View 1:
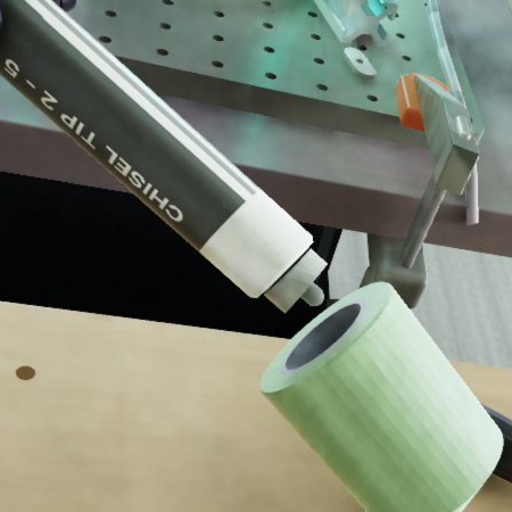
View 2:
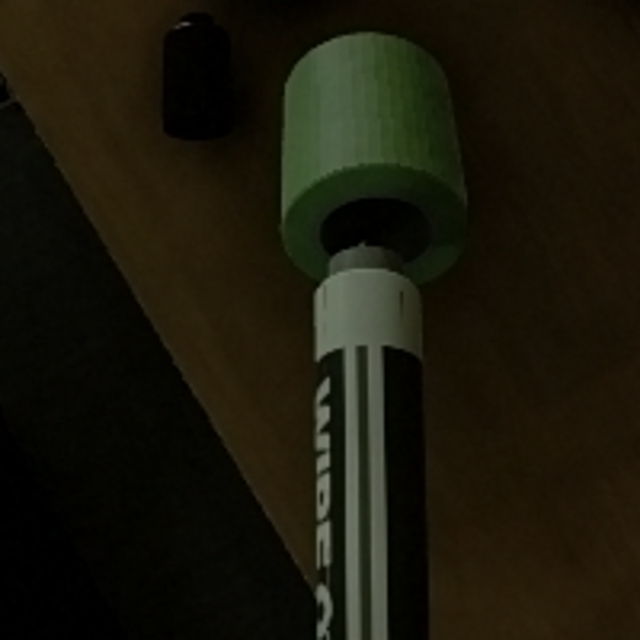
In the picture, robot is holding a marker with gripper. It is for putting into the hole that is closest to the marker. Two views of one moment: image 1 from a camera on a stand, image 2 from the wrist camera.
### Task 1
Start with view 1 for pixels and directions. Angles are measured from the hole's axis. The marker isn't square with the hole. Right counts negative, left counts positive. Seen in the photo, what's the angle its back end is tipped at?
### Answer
9°
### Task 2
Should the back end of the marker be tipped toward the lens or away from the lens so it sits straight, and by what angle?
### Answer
Toward the lens, 9°
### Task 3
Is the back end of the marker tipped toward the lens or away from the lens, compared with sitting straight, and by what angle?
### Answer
Away from the lens, 9°
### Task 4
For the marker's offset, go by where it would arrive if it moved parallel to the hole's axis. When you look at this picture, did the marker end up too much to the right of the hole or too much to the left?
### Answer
right
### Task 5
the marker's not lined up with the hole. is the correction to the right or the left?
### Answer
to the left
